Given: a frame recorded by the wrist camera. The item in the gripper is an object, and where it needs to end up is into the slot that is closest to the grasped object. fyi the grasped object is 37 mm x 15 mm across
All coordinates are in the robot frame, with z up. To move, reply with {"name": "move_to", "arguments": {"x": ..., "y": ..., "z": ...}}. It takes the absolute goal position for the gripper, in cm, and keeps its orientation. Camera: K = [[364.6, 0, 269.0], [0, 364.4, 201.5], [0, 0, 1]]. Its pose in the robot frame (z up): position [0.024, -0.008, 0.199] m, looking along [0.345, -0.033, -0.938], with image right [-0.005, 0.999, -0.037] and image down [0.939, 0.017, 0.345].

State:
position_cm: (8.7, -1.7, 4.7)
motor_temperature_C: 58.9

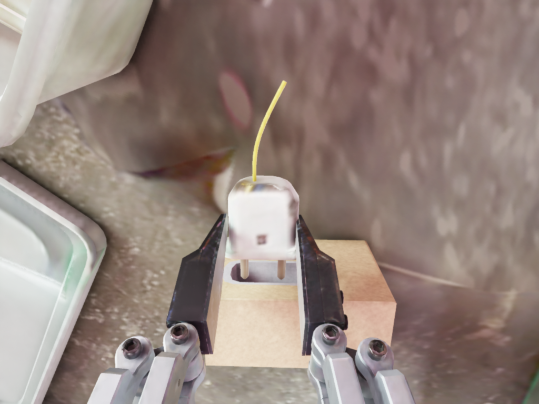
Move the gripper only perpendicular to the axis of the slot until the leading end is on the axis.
{"name": "move_to", "arguments": {"x": 8.7, "y": -1.3, "z": 3.9}}
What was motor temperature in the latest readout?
58.9 C
